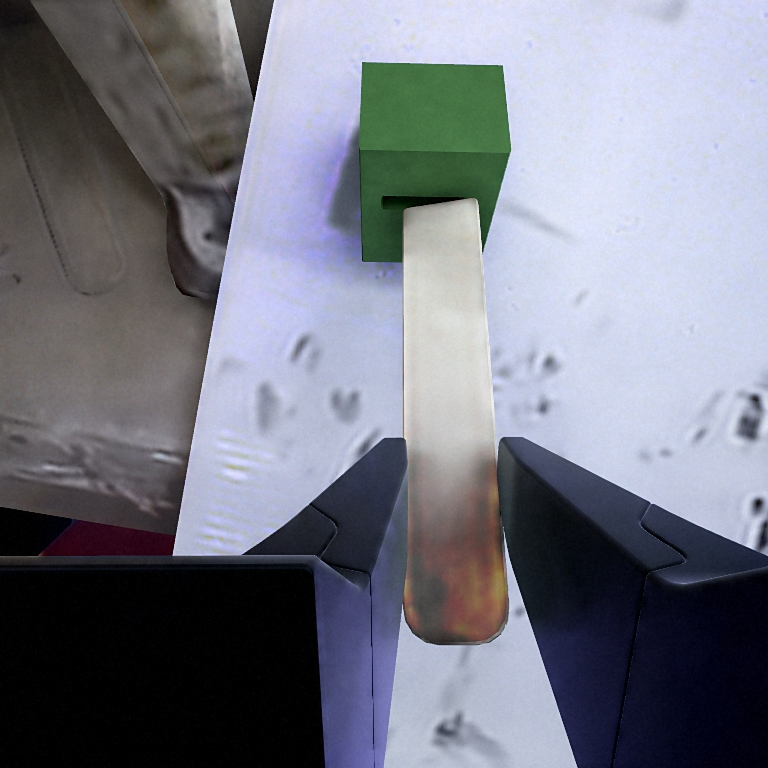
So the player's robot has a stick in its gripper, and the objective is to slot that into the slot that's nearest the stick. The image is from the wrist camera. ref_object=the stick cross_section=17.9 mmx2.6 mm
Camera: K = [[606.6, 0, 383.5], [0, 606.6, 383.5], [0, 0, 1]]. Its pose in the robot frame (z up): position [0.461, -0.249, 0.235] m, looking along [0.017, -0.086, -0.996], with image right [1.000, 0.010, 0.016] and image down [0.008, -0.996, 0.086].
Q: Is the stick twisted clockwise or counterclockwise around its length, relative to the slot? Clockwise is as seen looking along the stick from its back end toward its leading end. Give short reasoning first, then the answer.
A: Across its leading end, its midline runs from (403, 211) to (477, 199)
Matched to the slot, that would run from (402, 204) to (477, 206)
So it's rolled about 14° counterclockwise
So: Counterclockwise

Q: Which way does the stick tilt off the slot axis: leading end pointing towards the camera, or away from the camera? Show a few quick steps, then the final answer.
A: If it were straight, the stick would be seen about 50° from end-on
It's seen about 47° from end-on
Its back end leans 50 - 47 = 3° towards the camera, so its leading end points away from the camera
So: Away

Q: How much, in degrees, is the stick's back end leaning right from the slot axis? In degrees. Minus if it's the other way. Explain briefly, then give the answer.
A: Leading end at (439, 205)
50 mm back along its center line: (447, 394)
If it were straight, that would be at (446, 400)
The difference has a component of 1.0 px right
At about 4.98 px/mm, that's 1.0 / 4.98 = 0.2 mm
Its back end leans asin(0.2 / 50) = 0° that way
So: 0

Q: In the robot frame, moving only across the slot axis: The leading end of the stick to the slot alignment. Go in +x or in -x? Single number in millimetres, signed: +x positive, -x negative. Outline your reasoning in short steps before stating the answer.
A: Move right ≈ -4.1 mm, along [0.99, 0.04, 0.10]
Move away from the camera ≈ 2.1 mm, along [0.11, -0.49, -0.87]
x: -4.1 × 0.99 + 2.1 × 0.11 = -3.8 mm
So: -3.8

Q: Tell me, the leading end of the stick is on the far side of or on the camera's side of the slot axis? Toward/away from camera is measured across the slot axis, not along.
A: Camera's side

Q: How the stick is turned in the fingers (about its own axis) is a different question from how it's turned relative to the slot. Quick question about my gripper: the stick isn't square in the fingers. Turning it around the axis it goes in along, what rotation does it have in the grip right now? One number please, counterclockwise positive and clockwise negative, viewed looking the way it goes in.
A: 13°

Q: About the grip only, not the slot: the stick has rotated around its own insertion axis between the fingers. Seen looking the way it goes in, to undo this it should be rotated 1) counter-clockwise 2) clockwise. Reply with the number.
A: 2

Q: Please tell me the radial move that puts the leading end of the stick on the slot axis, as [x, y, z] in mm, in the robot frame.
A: [-3.9, -1.2, -2.2]

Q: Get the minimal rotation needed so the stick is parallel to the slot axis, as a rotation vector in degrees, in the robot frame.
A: [3, 0, 0]

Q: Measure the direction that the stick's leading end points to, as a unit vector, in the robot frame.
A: [0.01, 0.85, -0.53]

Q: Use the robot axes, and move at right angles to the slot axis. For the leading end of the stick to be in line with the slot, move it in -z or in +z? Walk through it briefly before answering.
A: Move right ≈ -4.1 mm, along [0.99, 0.04, 0.10]
Move away from the camera ≈ 2.1 mm, along [0.11, -0.49, -0.87]
z: -4.1 × 0.1 + 2.1 × -0.87 = -2.2 mm
So: -z

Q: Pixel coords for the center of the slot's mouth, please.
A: (422, 203)

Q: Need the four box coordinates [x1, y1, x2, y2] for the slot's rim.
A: [381, 195, 465, 211]

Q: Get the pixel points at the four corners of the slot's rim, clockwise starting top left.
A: (381, 195), (465, 197), (462, 211), (381, 209)

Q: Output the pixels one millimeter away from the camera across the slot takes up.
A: 2.8

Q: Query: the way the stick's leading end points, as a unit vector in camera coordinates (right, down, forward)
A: [0.01, -0.89, 0.46]

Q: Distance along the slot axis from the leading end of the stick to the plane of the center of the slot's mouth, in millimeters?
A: 2.7 mm

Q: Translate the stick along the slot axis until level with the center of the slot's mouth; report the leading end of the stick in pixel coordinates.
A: (439, 196)
